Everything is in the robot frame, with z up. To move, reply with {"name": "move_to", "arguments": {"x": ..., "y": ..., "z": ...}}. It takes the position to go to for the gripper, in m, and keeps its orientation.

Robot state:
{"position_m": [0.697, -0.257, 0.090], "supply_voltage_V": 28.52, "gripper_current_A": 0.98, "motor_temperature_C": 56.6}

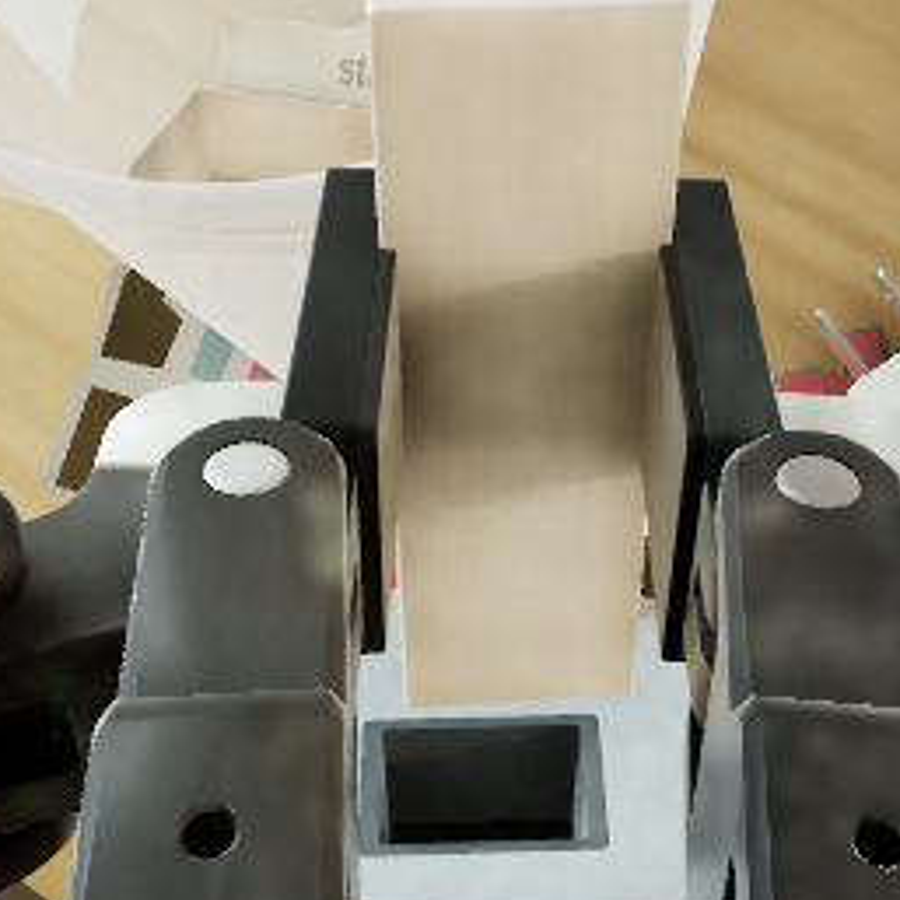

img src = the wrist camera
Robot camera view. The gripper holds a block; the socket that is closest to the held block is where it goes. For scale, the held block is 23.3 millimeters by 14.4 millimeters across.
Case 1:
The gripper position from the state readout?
[0.697, -0.257, 0.090]
